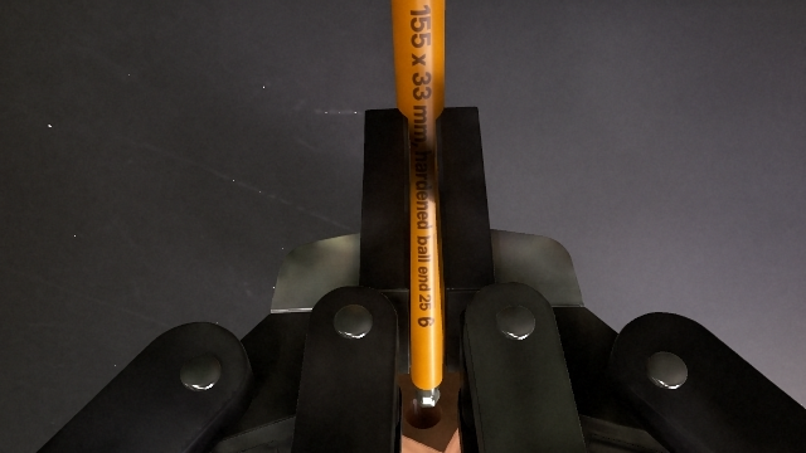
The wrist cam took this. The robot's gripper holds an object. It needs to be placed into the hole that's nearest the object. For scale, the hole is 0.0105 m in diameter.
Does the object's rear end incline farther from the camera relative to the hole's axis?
no
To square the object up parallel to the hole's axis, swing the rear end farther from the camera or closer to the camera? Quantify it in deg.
farther, 8°
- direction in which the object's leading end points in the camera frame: [0.03, 0.63, 0.78]
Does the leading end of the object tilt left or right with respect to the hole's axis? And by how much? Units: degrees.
left, 1°
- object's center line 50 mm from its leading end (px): [425, 286]
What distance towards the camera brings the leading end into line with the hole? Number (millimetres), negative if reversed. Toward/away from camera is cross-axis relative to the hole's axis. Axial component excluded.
-7.7
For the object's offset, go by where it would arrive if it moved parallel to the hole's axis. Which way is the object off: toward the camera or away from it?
Toward the camera, 7.7 mm.
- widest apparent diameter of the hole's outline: 38 px
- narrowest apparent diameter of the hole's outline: 32 px
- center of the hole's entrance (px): [423, 412]
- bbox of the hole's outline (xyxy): [404, 397, 442, 428]
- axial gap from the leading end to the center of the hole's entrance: 17.2 mm
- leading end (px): [427, 398]
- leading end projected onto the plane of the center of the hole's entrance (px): [428, 436]
